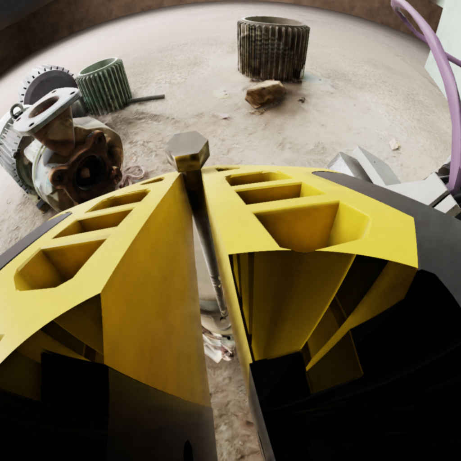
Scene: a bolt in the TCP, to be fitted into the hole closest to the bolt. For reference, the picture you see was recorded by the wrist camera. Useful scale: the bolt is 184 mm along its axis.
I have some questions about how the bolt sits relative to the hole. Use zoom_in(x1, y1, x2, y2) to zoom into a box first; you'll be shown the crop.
zoom_in(170, 280, 270, 380)
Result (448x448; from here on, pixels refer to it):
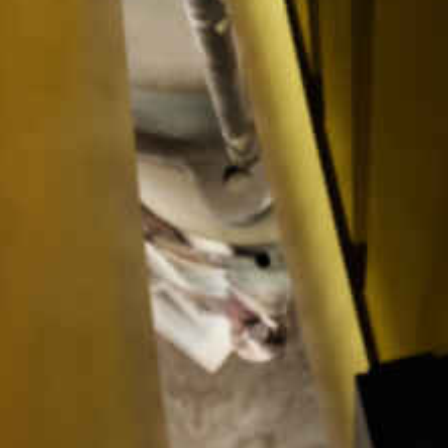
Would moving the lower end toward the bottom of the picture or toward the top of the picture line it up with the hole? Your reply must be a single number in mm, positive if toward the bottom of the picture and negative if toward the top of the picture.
+2.4
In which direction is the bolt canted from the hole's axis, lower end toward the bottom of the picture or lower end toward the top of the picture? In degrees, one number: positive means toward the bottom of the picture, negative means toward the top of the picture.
+1
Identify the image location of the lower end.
(244, 157)
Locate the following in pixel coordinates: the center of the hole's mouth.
(236, 177)
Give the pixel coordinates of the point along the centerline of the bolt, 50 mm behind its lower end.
(228, 94)
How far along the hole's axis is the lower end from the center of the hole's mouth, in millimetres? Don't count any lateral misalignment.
Hard to tell when looking along the axis: probably 1 to 25 mm. A side view would help.
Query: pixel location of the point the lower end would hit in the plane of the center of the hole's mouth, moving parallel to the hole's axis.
(247, 167)
